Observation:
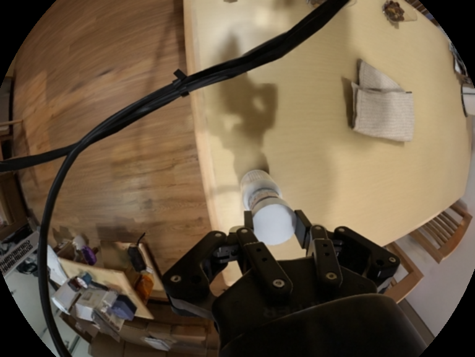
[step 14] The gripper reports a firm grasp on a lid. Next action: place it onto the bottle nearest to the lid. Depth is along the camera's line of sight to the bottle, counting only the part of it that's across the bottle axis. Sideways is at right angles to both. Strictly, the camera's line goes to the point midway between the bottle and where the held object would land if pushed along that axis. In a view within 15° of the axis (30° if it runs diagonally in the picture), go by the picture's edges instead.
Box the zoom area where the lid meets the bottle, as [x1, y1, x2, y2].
[210, 180, 310, 280]
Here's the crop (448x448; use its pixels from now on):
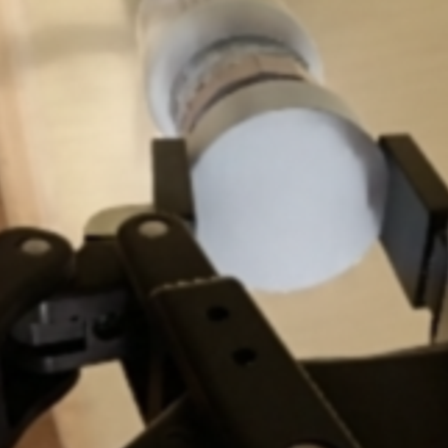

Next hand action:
Tilt the lid's rear end 3.0° right and 5.1° away from the camera, pivoting on its leading end. Then guide it straight on.
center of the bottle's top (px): [265, 144]
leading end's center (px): [278, 171]
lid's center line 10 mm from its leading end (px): [284, 191]
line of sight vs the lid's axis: 26.8°
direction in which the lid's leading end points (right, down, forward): [0.05, -0.22, 0.98]
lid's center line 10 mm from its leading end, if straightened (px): [288, 193]
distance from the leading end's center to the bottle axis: 0.2 mm
